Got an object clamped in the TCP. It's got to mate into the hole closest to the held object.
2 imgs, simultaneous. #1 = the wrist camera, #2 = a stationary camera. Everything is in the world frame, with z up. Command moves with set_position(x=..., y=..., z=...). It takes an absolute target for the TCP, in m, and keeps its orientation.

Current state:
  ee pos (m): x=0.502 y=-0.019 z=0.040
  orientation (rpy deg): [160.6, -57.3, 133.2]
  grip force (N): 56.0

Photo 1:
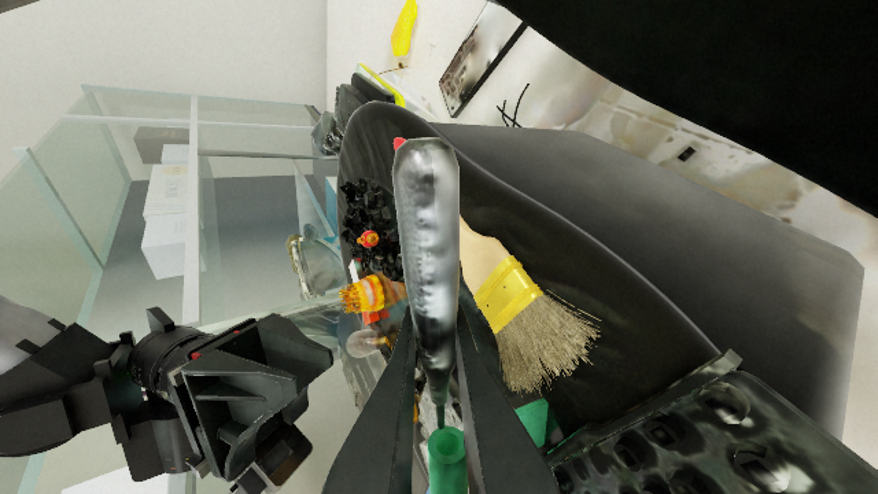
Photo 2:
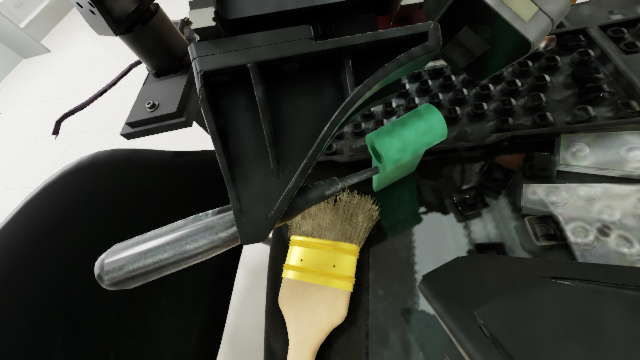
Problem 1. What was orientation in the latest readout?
[160.6, -57.3, 133.2]
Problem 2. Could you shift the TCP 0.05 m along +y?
set_position(x=0.502, y=0.031, z=0.040)
